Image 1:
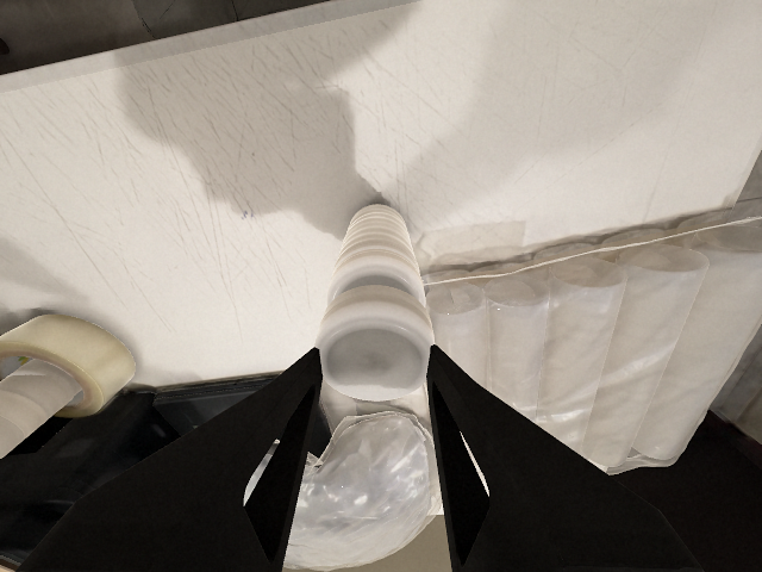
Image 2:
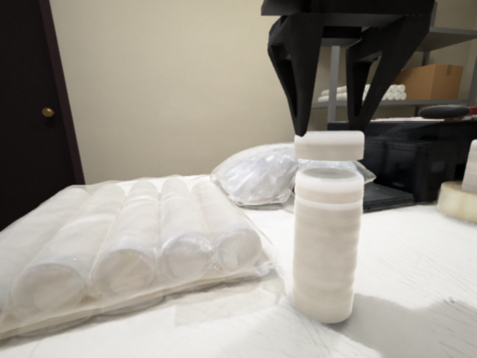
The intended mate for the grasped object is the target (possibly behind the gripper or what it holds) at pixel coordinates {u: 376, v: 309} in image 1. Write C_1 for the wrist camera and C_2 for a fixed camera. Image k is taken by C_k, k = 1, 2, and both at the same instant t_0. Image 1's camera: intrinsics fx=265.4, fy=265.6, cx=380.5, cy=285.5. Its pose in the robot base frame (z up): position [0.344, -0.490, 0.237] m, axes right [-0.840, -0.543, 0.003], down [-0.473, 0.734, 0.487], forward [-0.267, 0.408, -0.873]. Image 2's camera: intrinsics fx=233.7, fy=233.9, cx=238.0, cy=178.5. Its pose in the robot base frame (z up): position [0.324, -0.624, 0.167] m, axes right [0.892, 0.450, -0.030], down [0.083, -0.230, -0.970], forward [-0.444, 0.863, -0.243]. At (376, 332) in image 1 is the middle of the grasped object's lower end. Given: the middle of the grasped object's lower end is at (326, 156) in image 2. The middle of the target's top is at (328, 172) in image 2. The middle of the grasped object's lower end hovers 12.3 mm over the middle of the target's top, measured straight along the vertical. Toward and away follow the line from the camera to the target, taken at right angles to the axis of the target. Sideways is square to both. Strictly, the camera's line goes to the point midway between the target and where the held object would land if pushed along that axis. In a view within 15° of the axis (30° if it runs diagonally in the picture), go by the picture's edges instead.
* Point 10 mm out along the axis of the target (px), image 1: (375, 321)
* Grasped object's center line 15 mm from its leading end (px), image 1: (374, 355)
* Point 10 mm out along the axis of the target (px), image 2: (329, 160)
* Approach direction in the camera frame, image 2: [0.03, 0.97, 0.24]
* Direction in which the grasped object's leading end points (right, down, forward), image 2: [0.01, 0.98, 0.20]
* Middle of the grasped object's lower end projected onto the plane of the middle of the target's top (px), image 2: (325, 171)
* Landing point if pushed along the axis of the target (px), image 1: (376, 317)

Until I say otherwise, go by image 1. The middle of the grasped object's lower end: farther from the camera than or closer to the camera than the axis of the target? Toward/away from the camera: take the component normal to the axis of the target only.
Farther

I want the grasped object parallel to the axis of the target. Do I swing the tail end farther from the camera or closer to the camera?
Closer
